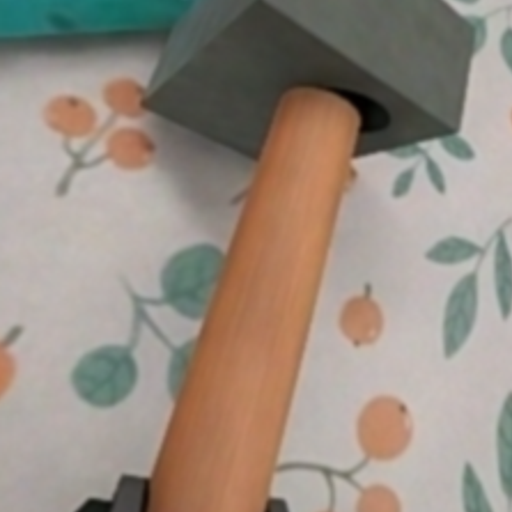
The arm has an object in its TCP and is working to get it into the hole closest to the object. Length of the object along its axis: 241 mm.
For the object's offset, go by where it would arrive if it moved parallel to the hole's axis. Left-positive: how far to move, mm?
-9 mm

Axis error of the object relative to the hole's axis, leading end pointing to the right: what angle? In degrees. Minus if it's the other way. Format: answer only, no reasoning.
0

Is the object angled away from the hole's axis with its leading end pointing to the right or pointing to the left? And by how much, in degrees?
0°

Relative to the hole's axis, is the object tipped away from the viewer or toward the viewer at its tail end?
toward
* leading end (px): [321, 109]
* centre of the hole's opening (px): [348, 111]
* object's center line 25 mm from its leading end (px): [300, 180]
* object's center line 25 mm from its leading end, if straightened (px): [300, 181]
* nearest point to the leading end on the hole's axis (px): [346, 117]
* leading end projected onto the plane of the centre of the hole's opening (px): [322, 104]
